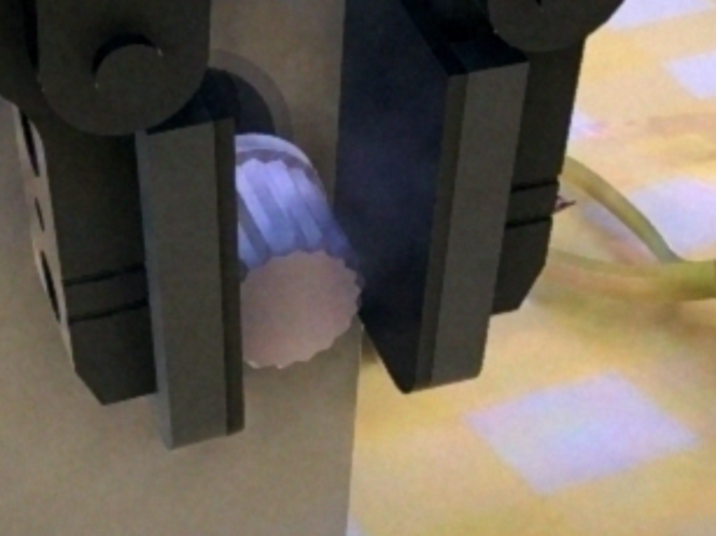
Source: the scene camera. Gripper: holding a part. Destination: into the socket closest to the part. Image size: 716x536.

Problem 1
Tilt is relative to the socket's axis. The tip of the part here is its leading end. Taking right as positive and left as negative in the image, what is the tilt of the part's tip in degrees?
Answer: 3°
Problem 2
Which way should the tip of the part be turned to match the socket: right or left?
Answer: Left
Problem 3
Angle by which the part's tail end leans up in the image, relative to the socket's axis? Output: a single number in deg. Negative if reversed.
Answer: -13
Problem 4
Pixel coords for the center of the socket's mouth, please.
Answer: (194, 154)
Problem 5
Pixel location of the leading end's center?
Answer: (236, 208)
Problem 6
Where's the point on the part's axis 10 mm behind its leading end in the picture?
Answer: (268, 269)
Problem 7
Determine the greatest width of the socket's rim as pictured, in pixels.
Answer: 178
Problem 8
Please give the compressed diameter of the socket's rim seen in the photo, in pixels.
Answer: 157
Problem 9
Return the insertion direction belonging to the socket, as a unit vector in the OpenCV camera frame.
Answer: [-0.40, -0.47, 0.79]
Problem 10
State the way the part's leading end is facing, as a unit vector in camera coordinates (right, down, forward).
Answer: [-0.33, -0.67, 0.67]
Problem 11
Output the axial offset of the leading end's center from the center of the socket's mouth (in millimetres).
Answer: 9
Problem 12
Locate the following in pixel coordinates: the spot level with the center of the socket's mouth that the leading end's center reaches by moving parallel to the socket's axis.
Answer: (203, 177)
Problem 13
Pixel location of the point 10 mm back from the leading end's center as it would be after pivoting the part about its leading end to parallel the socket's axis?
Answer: (275, 246)
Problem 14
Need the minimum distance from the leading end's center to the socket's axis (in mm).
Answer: 3
